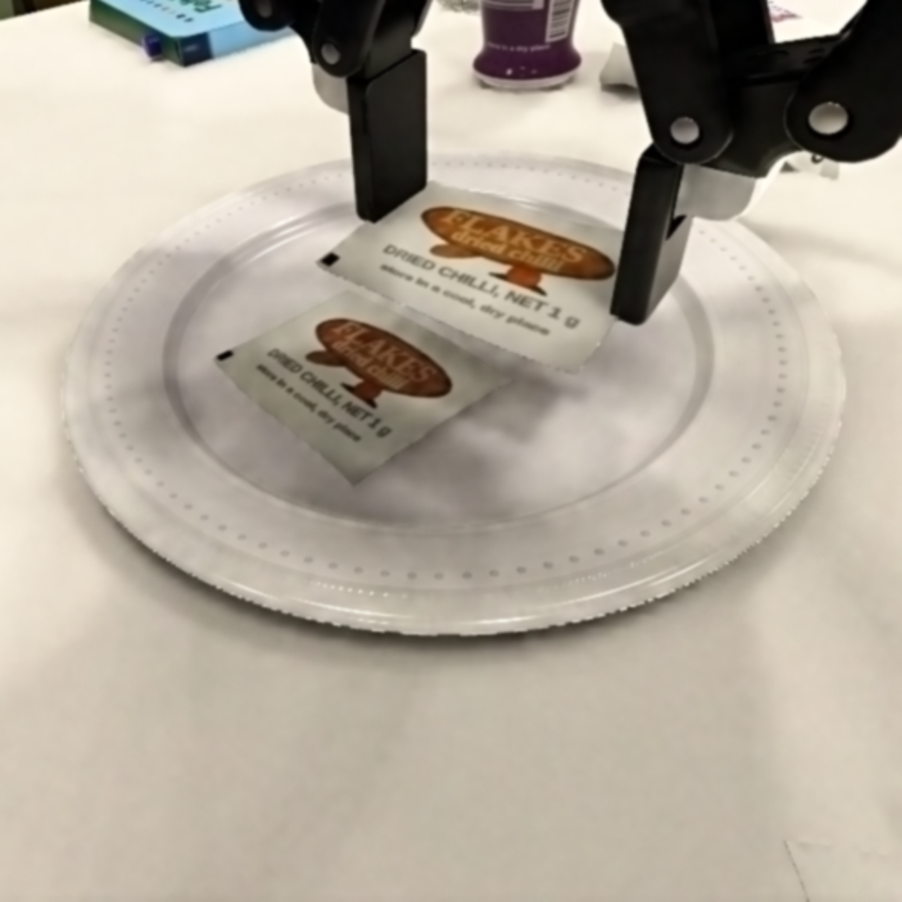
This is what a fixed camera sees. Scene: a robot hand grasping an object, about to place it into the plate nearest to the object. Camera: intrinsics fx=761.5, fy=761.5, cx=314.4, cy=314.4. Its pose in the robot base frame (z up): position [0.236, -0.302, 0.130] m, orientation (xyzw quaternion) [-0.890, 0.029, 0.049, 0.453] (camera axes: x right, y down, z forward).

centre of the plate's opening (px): [422, 297]
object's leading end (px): [490, 263]
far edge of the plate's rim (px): [428, 154]
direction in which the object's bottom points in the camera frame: [0.10, 0.76, 0.65]
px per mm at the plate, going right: 3.8
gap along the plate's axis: 22 mm
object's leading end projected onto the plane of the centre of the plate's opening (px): [488, 340]
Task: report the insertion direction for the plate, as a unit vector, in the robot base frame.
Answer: [0.00, 0.00, -1.00]
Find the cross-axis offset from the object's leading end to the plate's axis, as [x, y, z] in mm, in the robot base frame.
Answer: [-13.5, 20.6, 0.0]
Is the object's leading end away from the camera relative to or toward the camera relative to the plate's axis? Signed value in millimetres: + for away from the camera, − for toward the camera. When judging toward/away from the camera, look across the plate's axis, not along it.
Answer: -18
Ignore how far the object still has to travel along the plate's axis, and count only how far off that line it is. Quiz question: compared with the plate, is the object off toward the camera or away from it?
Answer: Toward it
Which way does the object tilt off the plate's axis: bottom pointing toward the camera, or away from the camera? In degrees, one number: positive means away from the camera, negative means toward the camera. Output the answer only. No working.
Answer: +4
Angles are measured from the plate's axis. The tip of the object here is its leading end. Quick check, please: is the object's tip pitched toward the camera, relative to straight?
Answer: No
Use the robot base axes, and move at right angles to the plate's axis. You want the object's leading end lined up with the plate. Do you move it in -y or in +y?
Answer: +y
